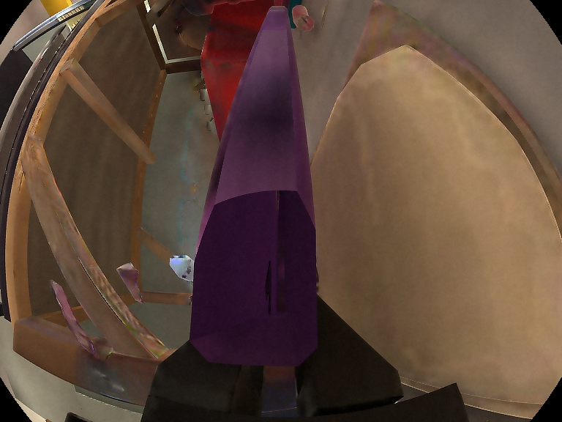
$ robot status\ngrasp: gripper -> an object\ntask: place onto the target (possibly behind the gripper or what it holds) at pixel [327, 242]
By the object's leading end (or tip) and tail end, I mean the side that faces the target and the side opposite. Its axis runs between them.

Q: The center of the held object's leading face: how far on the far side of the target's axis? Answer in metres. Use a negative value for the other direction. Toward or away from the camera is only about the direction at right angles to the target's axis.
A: 0.018

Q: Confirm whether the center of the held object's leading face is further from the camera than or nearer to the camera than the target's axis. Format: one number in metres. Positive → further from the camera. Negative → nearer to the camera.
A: 0.018

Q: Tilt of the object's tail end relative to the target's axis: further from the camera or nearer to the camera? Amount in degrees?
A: further, 8.0 degrees

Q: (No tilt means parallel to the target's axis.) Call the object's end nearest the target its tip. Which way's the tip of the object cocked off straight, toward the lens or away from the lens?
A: Toward

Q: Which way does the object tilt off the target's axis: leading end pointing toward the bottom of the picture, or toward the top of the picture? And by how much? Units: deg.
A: down, 1.6 degrees

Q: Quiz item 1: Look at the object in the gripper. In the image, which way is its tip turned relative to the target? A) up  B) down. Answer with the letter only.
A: B
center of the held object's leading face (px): [287, 202]
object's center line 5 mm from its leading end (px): [279, 202]
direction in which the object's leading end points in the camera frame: [1.00, 0.00, -0.01]
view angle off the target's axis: 71.1 degrees
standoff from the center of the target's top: 0.019 m
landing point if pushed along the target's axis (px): [316, 202]
